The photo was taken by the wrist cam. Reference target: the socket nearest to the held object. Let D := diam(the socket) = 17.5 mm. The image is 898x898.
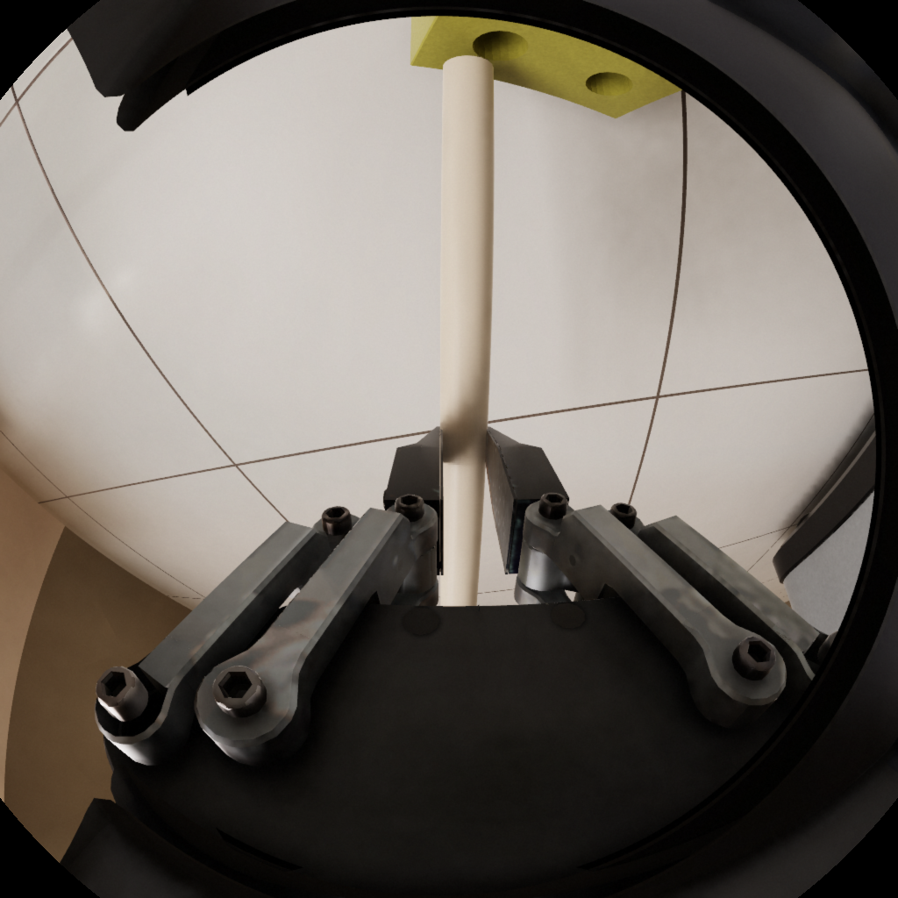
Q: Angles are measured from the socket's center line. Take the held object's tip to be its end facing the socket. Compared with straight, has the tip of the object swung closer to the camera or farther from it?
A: closer
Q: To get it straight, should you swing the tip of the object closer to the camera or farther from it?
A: farther
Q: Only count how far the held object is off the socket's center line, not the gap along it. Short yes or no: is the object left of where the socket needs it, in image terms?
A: Yes
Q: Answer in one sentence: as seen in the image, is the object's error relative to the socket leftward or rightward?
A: Its error is leftward.
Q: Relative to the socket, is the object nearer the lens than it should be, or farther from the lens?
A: Farther
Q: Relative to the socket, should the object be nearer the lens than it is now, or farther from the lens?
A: Nearer
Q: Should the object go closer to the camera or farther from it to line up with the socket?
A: Closer
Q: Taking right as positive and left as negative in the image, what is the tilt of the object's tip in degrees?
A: 2°
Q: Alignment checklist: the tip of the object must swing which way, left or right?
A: left
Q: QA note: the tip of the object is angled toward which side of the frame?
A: Right
